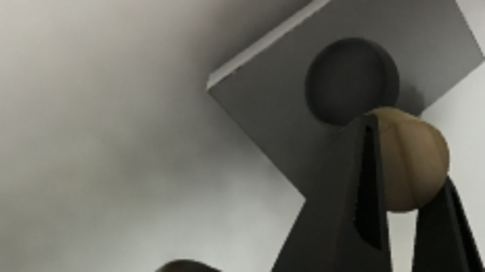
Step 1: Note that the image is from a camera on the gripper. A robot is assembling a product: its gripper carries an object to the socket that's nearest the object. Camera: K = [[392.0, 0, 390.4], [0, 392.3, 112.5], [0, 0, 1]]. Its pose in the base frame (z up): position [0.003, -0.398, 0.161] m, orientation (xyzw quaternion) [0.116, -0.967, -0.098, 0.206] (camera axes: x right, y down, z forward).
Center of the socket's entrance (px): (354, 87)
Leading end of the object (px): (382, 148)
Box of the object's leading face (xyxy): [342, 107, 420, 188]
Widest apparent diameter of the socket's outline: 99 px
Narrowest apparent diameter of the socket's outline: 93 px
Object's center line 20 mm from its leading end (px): (406, 166)
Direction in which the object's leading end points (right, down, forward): [-0.40, -0.20, 0.89]
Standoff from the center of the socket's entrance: 1.3 mm
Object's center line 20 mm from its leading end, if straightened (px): (405, 168)
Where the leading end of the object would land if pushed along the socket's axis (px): (381, 147)
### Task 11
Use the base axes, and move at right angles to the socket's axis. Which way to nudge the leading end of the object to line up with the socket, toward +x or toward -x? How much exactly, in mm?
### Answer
+x, 16.3 mm
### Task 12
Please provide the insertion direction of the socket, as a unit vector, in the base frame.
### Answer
[0.00, 0.00, -1.00]
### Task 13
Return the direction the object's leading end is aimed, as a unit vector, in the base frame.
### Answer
[0.02, 0.04, -1.00]
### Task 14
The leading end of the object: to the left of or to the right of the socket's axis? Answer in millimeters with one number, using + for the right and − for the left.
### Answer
10.0
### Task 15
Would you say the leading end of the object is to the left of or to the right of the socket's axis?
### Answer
Right
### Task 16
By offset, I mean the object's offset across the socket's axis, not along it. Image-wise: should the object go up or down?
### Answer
Up
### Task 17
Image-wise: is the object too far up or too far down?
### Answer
Too far down
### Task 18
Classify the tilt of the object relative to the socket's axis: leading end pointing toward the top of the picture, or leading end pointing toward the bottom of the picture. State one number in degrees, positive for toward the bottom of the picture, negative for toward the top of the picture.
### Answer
2
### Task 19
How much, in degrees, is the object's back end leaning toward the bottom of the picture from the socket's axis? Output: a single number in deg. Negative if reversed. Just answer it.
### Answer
-2
